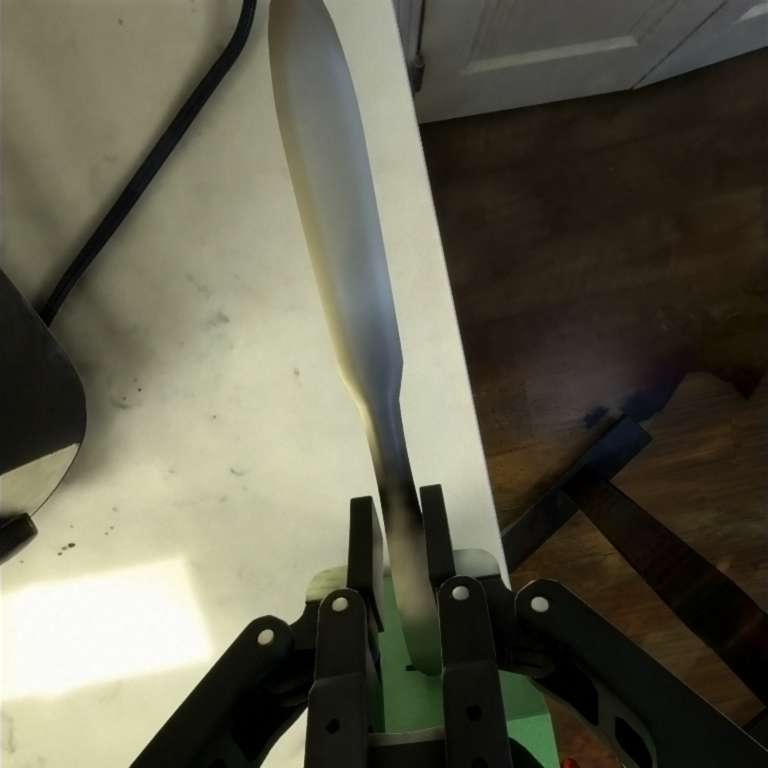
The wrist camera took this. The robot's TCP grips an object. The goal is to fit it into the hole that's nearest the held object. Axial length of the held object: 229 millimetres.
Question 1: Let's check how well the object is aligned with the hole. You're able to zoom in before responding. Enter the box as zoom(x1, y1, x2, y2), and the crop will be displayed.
zoom(320, 500, 550, 730)
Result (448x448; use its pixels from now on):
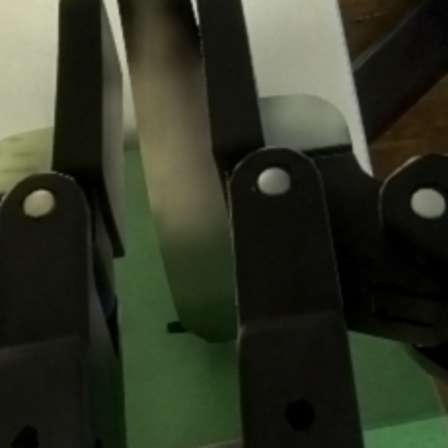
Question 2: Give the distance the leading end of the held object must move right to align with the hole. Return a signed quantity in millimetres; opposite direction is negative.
-2.2
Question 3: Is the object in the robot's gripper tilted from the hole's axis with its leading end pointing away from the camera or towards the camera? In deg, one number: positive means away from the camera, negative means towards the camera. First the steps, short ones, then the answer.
If it were straight, the object would be seen about 53° from end-on
It's seen about 38° from end-on
Its tail end leans 53 - 38 = 15° towards the camera, so its leading end points away from the camera
So: +15
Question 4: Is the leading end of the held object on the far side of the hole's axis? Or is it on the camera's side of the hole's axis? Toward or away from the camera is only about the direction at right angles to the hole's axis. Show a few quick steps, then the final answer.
Leading end at (223, 337), hole at (209, 321)
Gap along the axis ≈ 1.0 mm
Pushed straight in, it lands at (224, 341)
Its miss has a component of 22.5 px towards the camera
Scale that way ≈ 3.36 px/mm
Offset = 22.5 / 3.36 = 6.7 mm
So: camera's side
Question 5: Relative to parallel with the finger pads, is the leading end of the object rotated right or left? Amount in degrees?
0 degrees
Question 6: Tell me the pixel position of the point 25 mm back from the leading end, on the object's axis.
(205, 247)
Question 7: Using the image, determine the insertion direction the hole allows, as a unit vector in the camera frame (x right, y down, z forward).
[0.21, 0.97, 0.14]
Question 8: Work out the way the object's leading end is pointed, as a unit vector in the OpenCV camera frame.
[0.18, 0.90, 0.39]
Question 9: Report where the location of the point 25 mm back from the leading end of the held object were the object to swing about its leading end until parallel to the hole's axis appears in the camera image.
(199, 224)
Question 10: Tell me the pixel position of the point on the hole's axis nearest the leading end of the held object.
(208, 317)
